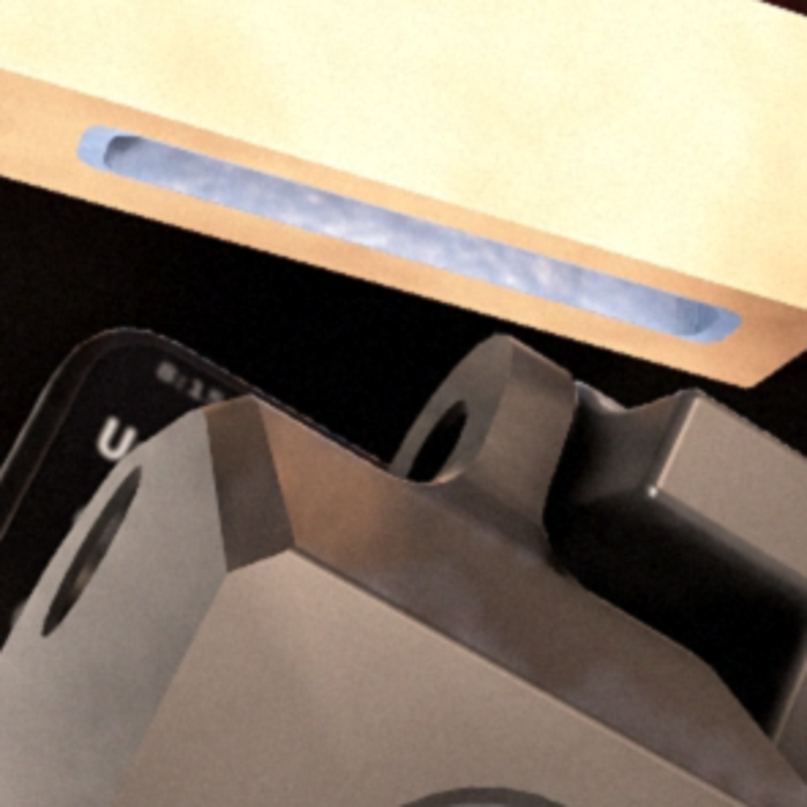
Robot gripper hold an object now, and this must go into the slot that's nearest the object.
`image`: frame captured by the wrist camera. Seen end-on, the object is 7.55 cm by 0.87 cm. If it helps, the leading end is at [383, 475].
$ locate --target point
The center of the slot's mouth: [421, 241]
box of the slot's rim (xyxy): [98, 129, 728, 339]
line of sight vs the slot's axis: 63°
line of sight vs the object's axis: 61°
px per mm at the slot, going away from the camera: 3.9
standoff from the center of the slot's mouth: 30.0 mm
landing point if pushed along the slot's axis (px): [420, 242]
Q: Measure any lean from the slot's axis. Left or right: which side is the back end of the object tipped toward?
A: Left
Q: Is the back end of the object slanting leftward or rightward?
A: It slants leftward.
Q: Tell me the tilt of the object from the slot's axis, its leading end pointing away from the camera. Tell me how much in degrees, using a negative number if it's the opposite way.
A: 10
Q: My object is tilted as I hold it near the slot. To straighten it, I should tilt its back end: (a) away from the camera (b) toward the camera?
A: a
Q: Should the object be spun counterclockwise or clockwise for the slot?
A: Counterclockwise
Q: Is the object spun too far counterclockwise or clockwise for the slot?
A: Clockwise
